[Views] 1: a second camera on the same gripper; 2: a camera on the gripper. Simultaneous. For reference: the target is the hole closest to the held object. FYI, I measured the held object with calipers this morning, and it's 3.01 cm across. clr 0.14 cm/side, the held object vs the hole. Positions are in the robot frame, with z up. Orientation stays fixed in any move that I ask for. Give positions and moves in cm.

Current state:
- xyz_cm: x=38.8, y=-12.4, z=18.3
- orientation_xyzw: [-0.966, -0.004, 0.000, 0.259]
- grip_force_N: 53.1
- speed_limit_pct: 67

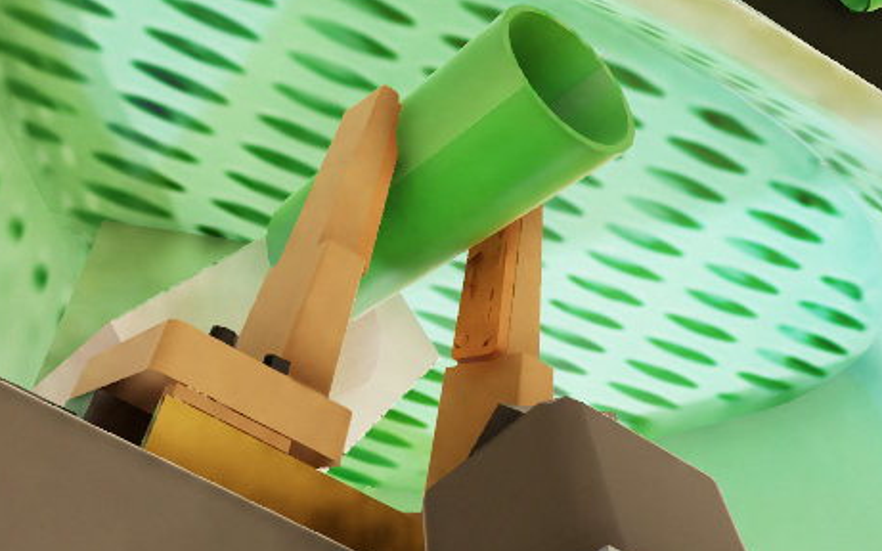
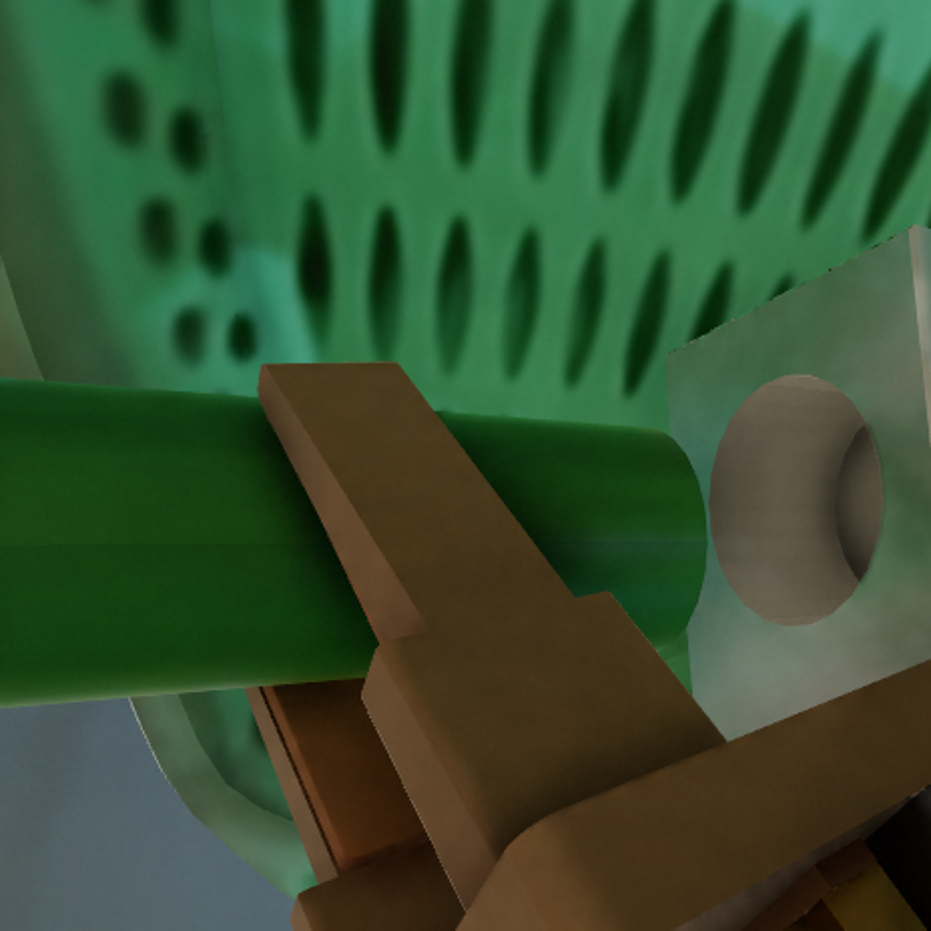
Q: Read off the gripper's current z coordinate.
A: 18.3 cm
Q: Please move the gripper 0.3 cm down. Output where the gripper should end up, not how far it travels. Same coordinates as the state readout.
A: x=38.8, y=-12.4, z=18.0
